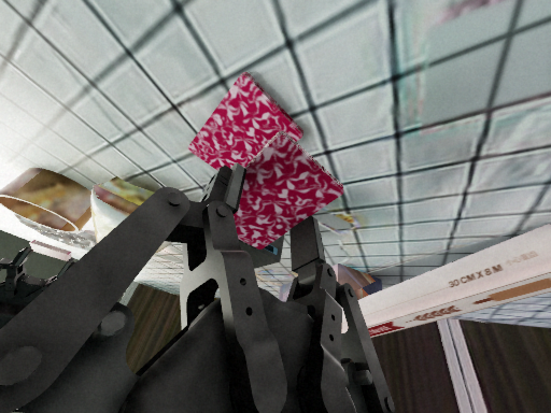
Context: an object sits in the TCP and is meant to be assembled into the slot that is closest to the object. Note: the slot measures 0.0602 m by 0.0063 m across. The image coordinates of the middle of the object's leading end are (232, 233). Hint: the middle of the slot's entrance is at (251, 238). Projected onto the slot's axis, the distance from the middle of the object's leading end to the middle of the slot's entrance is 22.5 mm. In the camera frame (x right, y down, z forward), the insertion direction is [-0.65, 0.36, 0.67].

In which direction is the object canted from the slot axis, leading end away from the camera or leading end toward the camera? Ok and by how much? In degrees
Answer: Toward, 10°

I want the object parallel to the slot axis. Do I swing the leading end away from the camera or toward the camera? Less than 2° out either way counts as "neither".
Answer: Away

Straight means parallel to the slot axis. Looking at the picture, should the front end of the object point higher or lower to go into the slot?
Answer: higher

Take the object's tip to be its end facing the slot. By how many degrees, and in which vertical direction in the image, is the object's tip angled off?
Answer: 9° down

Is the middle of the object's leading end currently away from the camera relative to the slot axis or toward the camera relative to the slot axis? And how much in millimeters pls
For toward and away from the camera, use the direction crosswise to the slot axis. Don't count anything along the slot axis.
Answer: Toward, 33.0 mm

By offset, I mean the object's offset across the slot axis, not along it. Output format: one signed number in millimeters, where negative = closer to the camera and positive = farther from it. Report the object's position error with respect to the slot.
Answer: -33.0
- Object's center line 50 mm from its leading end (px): (273, 199)
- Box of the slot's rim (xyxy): [225, 221, 273, 252]
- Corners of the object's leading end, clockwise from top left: (202, 215), (259, 245), (259, 250), (200, 220)
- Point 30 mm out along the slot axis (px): (270, 229)
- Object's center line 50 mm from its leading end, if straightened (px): (271, 213)
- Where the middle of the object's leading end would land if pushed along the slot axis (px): (219, 240)
